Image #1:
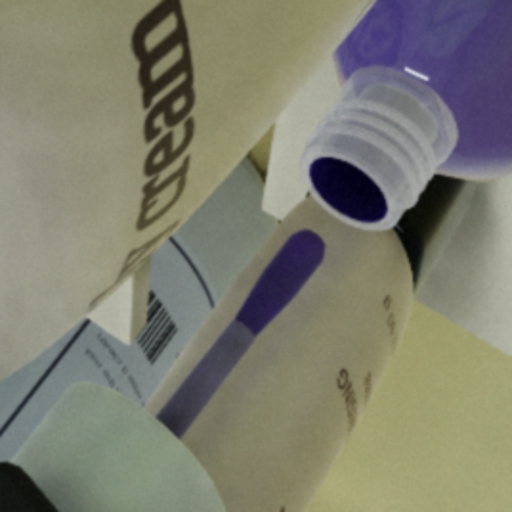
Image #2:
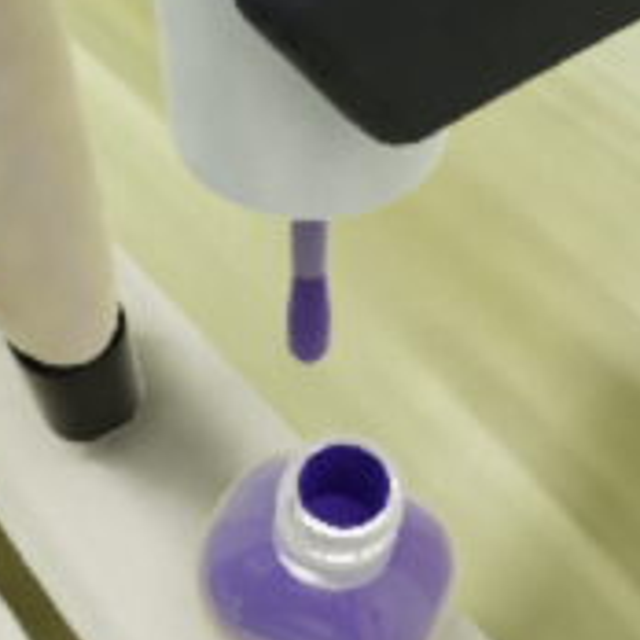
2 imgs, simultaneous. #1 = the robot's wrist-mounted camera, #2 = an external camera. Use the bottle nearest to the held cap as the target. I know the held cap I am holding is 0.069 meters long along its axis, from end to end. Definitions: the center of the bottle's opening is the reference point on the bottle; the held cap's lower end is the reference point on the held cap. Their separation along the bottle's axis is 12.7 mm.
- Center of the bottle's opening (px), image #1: [347, 190]
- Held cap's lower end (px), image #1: [313, 240]
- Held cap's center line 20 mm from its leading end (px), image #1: [195, 391]
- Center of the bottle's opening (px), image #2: [343, 485]
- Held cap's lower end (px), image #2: [308, 350]
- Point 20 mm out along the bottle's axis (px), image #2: [364, 377]
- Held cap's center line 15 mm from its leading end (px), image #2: [309, 244]
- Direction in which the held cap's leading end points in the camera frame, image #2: [0.06, 0.48, 0.87]
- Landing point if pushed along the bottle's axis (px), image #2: [303, 419]
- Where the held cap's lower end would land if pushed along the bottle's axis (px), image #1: [372, 153]
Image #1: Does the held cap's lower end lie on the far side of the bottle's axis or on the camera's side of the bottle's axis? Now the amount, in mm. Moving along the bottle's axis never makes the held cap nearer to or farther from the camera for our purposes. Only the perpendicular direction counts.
8.3 mm to the camera's side
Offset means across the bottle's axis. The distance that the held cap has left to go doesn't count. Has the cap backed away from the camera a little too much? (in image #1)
No
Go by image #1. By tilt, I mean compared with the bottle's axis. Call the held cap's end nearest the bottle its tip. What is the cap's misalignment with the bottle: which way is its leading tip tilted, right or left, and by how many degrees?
Right, 3 degrees
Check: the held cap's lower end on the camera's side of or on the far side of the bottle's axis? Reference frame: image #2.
Far side
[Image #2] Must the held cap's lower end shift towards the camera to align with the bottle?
Yes
